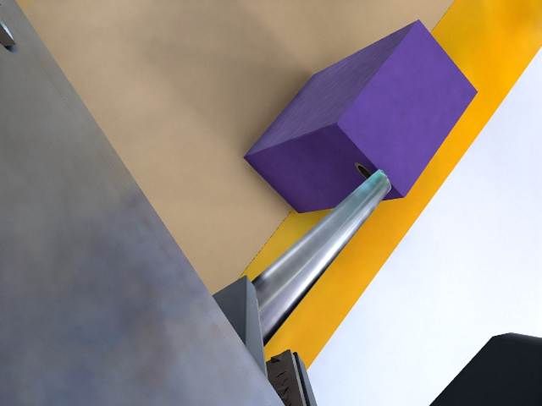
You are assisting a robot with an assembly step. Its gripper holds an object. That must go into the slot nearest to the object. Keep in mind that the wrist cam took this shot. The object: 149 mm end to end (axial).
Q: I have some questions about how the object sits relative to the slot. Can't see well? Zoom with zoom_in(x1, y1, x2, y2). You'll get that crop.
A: zoom_in(310, 110, 480, 280)
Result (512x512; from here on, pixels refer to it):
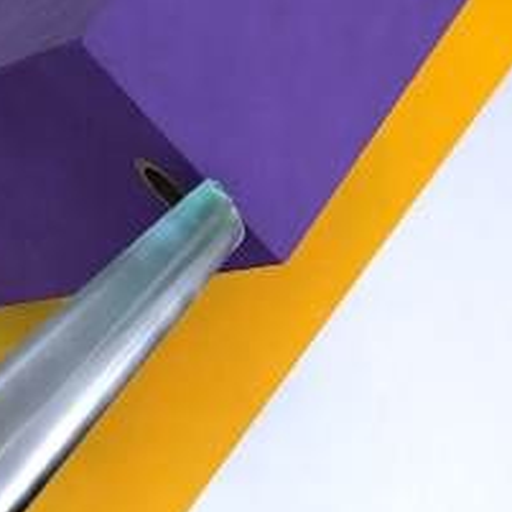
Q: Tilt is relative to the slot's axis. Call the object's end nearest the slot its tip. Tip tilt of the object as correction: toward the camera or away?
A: As correction, the tip should be tilted 19° toward the camera.
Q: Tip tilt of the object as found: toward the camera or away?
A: As found, the tip is tilted 19° away from the camera.
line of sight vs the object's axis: 42 deg
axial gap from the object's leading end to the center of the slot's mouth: 0.1 cm
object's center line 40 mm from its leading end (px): (32, 412)
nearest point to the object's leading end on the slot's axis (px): (175, 212)
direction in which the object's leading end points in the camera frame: [0.58, -0.52, 0.63]
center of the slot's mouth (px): (181, 205)
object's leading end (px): (228, 204)
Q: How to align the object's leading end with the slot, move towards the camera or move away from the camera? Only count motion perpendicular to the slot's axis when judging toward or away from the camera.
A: away
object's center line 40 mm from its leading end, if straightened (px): (24, 488)
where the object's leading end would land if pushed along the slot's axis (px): (234, 196)
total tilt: 19 deg
